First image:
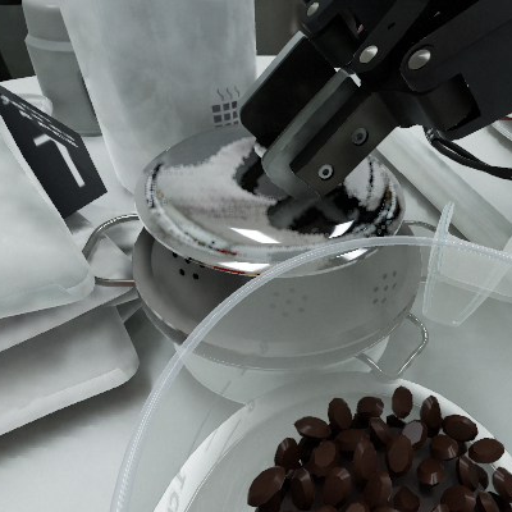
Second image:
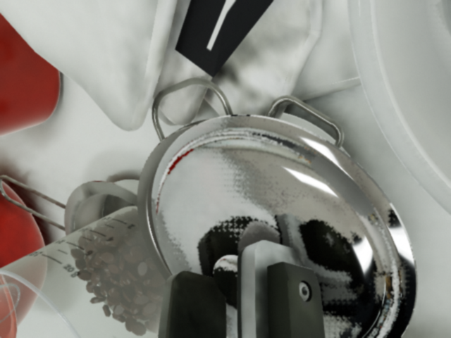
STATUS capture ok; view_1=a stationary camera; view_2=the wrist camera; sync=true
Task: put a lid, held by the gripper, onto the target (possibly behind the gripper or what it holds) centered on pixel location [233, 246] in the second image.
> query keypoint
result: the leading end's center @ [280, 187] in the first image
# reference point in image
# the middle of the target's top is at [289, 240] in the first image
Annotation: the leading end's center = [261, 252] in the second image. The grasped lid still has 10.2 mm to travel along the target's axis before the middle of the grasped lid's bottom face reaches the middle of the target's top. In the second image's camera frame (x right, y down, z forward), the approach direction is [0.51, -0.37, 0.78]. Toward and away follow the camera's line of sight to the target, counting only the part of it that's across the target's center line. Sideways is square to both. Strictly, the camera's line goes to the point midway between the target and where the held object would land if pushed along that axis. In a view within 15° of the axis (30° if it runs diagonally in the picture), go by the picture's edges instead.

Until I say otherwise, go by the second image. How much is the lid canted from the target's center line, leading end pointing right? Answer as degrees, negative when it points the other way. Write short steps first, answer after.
Leading end at [261, 252]
10 mm back along its center line: [247, 268]
If it were straight, that would be at [248, 268]
The difference has a component of 0.6 px left
At about 3.16 px/mm, that's 0.6 / 3.16 = 0.2 mm
Its back end leans asin(0.2 / 10) = 1° that way, so its leading end points right
=> 1
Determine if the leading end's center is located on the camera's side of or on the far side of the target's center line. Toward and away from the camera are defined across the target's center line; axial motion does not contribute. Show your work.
The second image: leading end at [261, 252], target at [233, 246]
The first image: leading end at [280, 187], target at [289, 240]
Let g be the gap along the axis, d the offset away from the second image's camera, and s the offset to the right in the second image
s ≈ 8.9 mm
In the second image it looks -5.3 mm out along the axis: 0.71 g + 0.7 d - 0.03 s = -5.3
In the first image it looks 20.2 mm out along the axis: 0.78 g - 0.51 d + 0.37 s = 20.2
Solving: g = 10.2 mm, d = -17.5 mm
=> camera's side
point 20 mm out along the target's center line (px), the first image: [289, 193]
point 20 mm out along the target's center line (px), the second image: [205, 276]
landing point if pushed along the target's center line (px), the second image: [274, 237]
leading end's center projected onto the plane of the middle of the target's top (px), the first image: [280, 209]
